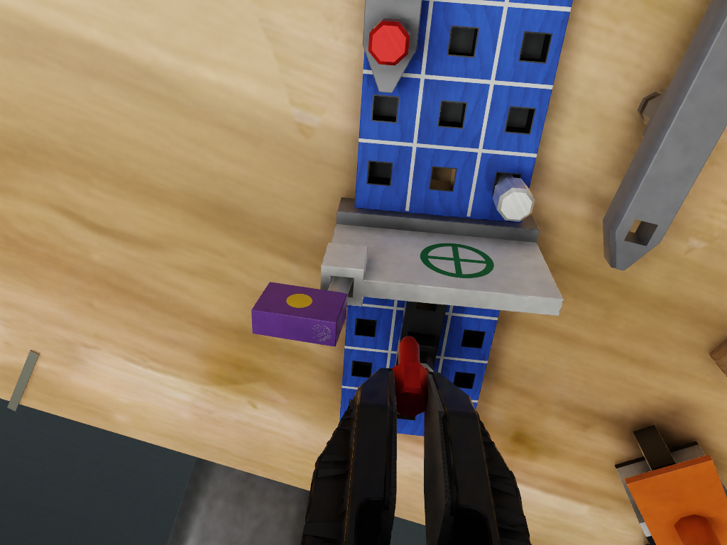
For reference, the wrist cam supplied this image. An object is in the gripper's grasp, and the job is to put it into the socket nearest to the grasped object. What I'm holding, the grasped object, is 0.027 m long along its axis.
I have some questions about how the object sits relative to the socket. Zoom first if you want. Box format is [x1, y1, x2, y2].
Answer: [320, 200, 530, 410]
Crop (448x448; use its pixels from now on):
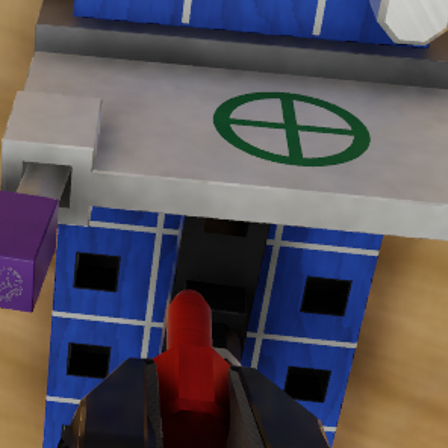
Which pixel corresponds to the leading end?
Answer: (188, 299)
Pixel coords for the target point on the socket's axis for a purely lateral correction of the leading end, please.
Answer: (234, 326)
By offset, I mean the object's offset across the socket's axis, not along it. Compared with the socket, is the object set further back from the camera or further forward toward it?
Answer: Further forward
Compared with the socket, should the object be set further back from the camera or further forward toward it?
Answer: Further back
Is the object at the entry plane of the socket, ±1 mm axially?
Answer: No
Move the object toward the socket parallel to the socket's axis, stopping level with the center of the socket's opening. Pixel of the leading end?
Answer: (189, 191)
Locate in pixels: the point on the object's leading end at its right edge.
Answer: (206, 298)
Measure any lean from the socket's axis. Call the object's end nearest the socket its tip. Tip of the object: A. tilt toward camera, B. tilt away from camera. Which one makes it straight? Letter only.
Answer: B
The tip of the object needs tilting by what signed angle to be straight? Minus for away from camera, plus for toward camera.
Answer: -4°
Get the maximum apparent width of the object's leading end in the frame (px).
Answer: 35 px
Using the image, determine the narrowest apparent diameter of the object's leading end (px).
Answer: 27 px
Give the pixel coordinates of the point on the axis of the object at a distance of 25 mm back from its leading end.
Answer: (190, 424)
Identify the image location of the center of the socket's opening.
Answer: (228, 216)
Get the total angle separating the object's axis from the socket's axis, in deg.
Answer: 4 deg
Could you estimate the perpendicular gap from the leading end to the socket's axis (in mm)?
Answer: 8 mm
